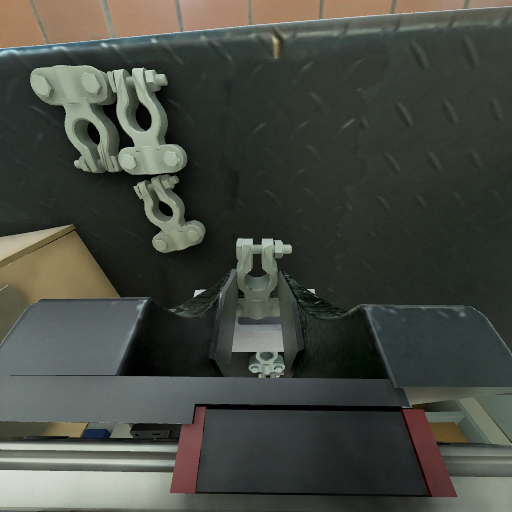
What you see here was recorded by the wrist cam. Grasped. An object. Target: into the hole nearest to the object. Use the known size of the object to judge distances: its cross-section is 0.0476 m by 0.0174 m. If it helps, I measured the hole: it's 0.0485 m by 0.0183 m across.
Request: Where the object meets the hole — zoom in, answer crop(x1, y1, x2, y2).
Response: crop(180, 230, 330, 380)
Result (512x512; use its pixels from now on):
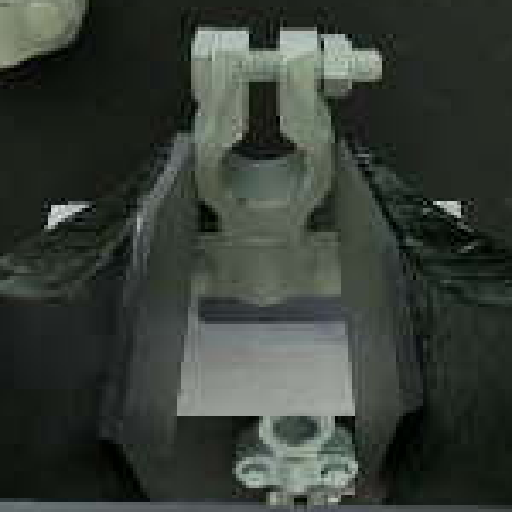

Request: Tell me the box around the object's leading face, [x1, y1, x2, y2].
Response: [172, 251, 351, 307]

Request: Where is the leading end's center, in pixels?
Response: (262, 278)

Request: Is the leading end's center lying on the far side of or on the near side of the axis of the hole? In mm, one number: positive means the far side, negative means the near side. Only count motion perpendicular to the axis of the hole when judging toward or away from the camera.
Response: -1.0

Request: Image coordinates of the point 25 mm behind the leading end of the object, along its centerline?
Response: (262, 193)

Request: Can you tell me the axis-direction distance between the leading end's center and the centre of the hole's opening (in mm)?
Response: 4.6 mm

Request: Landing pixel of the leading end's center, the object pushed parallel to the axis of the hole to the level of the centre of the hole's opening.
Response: (262, 289)

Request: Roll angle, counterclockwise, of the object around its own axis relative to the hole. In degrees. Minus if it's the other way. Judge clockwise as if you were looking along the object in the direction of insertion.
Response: 1

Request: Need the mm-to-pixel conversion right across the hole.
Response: 4.3

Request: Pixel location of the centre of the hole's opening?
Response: (294, 285)

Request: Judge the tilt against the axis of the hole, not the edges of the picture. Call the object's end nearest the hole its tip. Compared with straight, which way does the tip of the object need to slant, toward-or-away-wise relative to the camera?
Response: Away from the camera

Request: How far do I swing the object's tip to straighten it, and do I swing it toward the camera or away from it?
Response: 13°, away from the camera

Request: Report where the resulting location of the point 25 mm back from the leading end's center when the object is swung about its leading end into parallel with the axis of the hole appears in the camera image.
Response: (261, 214)
